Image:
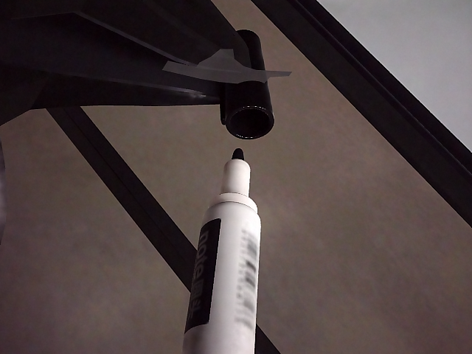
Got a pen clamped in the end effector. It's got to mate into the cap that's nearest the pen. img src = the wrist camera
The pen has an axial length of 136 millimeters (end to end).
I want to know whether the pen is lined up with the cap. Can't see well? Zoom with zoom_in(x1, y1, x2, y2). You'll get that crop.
zoom_in(160, 80, 320, 240)
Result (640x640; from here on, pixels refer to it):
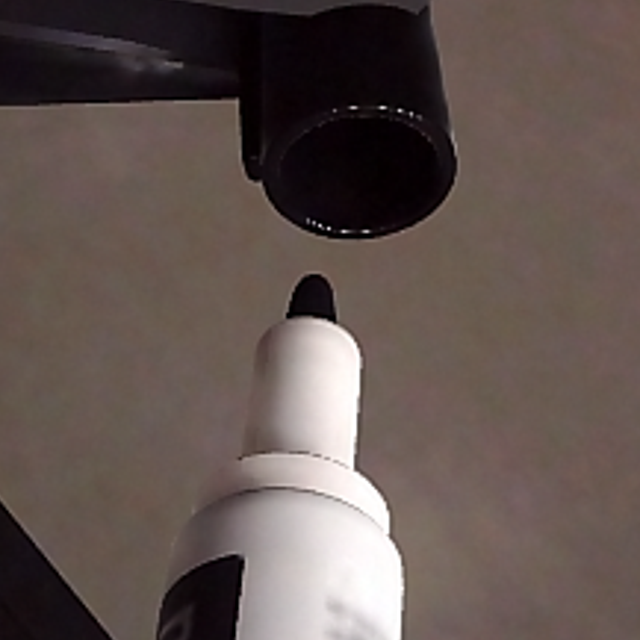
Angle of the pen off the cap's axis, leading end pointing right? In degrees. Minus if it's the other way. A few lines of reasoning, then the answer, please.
Leading end at [315, 279]
20 mm back along its center line: [294, 486]
If it were straight, that would be at [331, 507]
The difference has a component of 34.7 px left
At about 15.17 px/mm, that's 34.7 / 15.17 = 2.3 mm
Its back end leans asin(2.3 / 20) = 7° that way, so its leading end points right
So: +7
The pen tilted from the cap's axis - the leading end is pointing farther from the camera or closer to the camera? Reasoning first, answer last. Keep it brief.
If it were straight, the pen would be seen about 49° from end-on
It's seen about 43° from end-on
Its back end leans 49 - 43 = 6° closer to the camera, so its leading end points farther from the camera
So: Farther
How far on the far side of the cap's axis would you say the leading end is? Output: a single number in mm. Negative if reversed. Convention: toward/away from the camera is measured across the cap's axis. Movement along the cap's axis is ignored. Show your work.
Leading end at [315, 279], cap at [359, 176]
Gap along the axis ≈ 7.2 mm
Pushed straight in, it lands at [310, 205]
Its miss has a component of 25.1 px farther from the camera
Scale that way ≈ 9.34 px/mm
Offset = 25.1 / 9.34 = 2.7 mm
So: +2.7
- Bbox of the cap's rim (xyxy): [279, 118, 440, 230]
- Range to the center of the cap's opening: 16.3 cm
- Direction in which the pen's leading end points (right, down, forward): [0.07, -0.71, 0.70]
